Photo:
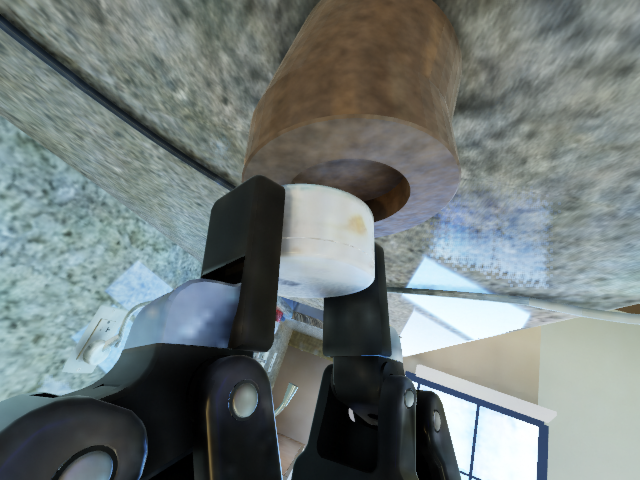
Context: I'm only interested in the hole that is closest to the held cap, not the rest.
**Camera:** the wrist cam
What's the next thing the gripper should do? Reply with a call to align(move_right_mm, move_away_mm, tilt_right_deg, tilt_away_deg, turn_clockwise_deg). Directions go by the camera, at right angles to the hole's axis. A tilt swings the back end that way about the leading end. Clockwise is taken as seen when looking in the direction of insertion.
align(13.4, 9.4, 0, 1, 0)
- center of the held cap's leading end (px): (307, 222)
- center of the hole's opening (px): (347, 198)
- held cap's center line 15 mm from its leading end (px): (304, 268)
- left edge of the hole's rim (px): (287, 197)
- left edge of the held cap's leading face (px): (242, 221)
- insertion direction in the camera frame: [0.03, -0.91, 0.41]
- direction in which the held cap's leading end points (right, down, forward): [0.03, -0.90, 0.43]
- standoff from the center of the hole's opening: 14.9 mm
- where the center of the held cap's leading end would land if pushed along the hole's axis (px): (309, 183)
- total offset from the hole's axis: 16.4 mm
